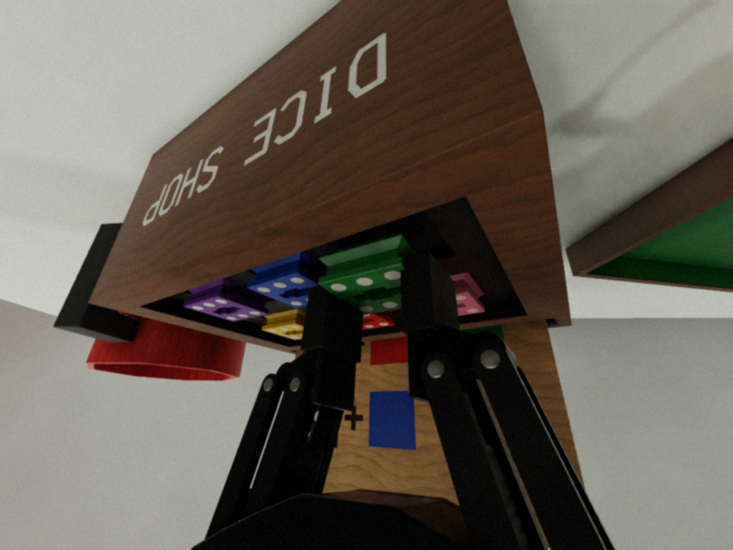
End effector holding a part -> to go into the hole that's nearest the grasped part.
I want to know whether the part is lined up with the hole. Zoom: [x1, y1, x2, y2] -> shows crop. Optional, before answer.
[220, 90, 530, 400]
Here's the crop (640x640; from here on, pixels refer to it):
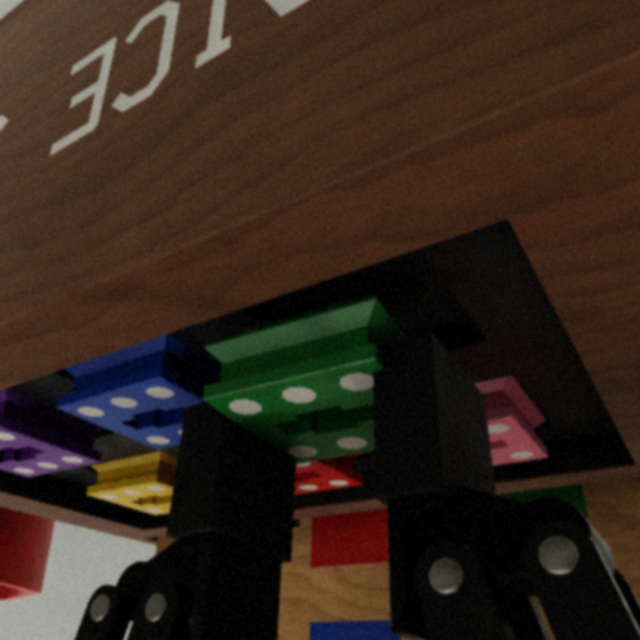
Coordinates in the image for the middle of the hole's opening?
x=367, y=324
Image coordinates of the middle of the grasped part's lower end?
x=328, y=354
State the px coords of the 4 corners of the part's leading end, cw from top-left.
x=213, y=332, x=372, y=285, x=434, y=374, x=295, y=404
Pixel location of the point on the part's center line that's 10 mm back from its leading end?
x=327, y=414
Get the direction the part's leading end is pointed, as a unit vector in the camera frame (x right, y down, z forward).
[0.04, -0.87, 0.49]
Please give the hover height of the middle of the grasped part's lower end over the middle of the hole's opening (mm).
4.8 mm
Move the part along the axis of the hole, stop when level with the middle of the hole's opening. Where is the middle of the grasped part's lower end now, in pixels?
x=328, y=326
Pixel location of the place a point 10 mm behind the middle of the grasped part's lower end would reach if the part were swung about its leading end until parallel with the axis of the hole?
x=327, y=416
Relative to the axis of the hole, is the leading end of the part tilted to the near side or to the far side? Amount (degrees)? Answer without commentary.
far side, 4 degrees
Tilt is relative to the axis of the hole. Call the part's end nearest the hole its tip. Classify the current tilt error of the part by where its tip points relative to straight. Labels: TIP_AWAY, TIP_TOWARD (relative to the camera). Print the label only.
TIP_AWAY
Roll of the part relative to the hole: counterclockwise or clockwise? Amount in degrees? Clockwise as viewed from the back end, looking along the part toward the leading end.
clockwise, 4 degrees
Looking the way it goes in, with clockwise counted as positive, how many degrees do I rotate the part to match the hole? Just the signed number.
-4
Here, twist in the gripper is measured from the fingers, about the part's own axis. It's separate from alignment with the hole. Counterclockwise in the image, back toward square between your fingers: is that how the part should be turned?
Yes
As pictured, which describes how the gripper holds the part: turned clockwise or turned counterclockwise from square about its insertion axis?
It's held turned clockwise from square.
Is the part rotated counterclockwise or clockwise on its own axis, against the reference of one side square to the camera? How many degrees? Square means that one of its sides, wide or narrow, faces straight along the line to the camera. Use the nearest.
counterclockwise, 27 degrees
